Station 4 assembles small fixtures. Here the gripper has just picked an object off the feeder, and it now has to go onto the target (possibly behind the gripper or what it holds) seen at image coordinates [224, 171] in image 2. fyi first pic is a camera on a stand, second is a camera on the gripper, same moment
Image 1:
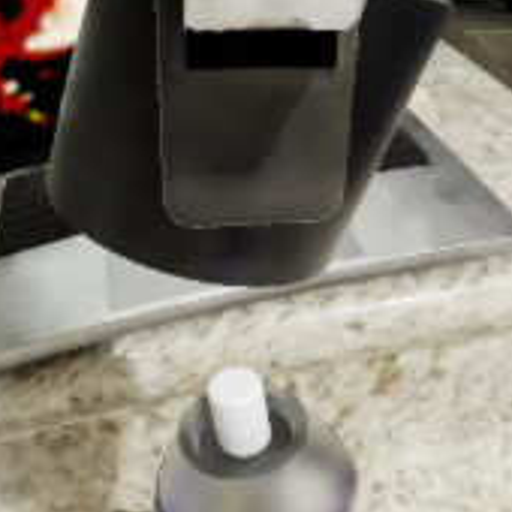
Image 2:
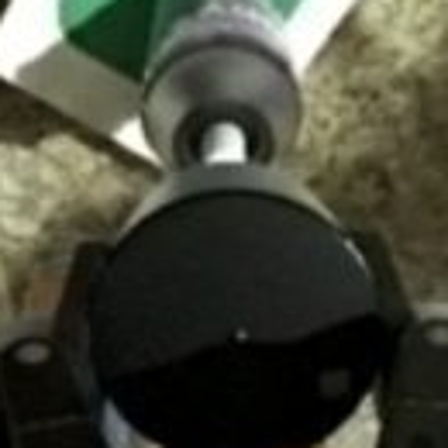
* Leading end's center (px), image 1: [196, 200]
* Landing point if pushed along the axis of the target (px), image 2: [226, 171]
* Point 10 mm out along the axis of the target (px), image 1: [226, 348]
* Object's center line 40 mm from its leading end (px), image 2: [234, 324]
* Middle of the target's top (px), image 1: [233, 383]

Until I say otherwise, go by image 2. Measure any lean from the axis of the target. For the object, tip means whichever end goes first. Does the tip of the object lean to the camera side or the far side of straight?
It leans to the far side, by 25°.

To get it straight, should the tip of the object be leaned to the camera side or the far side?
Lean it 25° to the camera side.
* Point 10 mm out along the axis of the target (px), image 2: [225, 190]
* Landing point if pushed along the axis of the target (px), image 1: [232, 385]
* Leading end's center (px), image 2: [232, 272]
